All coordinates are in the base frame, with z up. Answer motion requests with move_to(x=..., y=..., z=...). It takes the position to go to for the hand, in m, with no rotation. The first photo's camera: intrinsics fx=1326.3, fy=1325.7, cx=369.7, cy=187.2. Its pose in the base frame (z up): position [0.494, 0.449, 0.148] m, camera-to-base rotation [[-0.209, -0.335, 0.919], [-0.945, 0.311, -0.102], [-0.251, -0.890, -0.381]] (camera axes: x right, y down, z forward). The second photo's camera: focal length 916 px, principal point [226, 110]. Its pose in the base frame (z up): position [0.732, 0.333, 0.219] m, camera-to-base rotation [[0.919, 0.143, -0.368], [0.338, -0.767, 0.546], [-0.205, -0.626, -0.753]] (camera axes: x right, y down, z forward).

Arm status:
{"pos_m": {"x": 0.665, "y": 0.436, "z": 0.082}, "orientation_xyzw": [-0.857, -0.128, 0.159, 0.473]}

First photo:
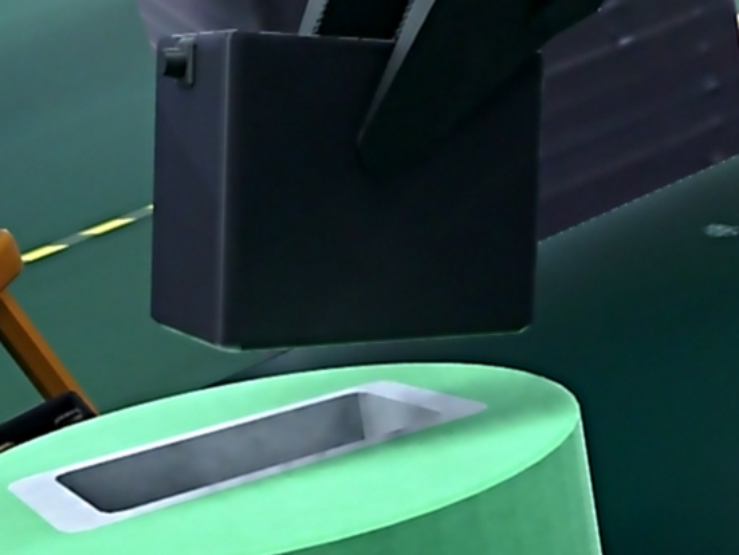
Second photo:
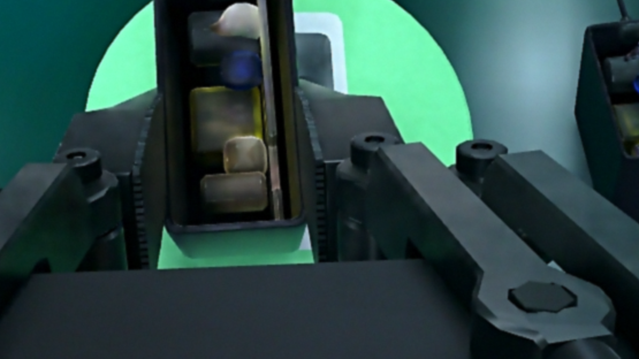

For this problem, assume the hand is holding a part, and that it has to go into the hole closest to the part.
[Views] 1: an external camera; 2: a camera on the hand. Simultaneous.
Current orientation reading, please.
[-0.857, -0.128, 0.159, 0.473]
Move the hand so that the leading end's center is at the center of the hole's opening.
move_to(x=0.667, y=0.454, z=0.068)
